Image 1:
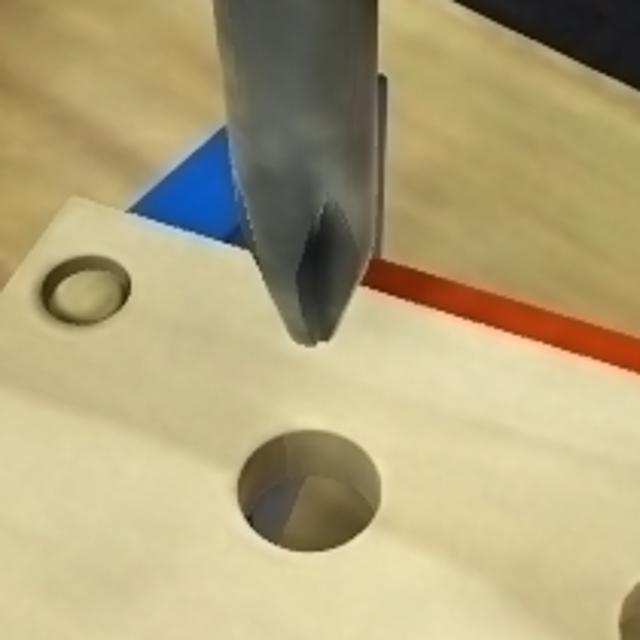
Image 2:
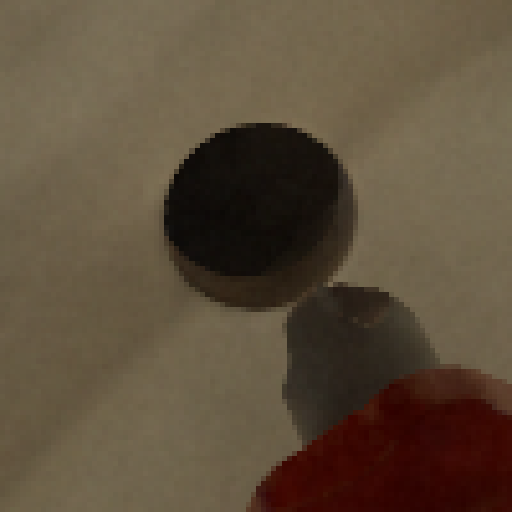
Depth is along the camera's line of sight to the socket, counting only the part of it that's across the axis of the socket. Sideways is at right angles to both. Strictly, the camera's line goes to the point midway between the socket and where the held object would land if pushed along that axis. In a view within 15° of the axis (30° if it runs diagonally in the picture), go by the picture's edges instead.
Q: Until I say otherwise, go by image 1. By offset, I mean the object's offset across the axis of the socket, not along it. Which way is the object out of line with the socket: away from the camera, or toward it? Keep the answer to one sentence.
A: It is out of line toward the camera.
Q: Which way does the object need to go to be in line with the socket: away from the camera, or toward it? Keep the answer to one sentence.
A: It needs to go away from the camera.
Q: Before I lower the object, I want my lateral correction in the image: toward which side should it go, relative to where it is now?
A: The left.
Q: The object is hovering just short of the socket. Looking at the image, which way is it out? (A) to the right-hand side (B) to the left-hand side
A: A
